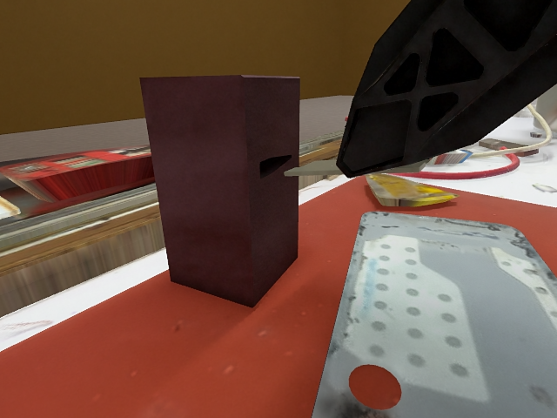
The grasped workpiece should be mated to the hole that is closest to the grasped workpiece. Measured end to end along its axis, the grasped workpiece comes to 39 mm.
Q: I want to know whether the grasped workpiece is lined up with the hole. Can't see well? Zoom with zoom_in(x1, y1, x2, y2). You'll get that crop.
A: zoom_in(200, 10, 470, 280)
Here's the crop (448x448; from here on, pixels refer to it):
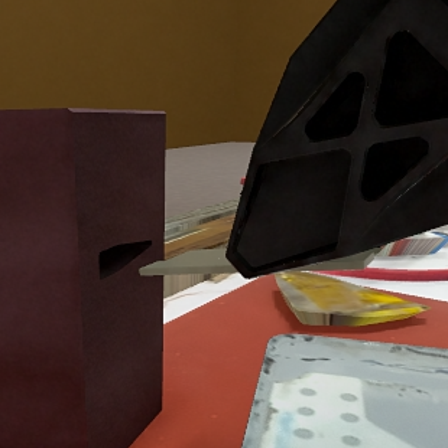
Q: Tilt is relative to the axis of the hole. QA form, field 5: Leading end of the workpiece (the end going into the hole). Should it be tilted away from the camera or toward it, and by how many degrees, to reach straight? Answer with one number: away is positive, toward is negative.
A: -10°
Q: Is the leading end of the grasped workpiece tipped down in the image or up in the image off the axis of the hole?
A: down
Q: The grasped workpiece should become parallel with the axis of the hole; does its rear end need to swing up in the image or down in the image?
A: down
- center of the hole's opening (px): (128, 253)
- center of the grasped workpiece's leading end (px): (166, 260)
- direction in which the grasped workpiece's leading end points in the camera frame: [-0.81, -0.04, 0.59]
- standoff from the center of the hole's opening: 7.8 mm
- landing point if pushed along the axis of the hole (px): (131, 257)
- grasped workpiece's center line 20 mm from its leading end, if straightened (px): (267, 271)
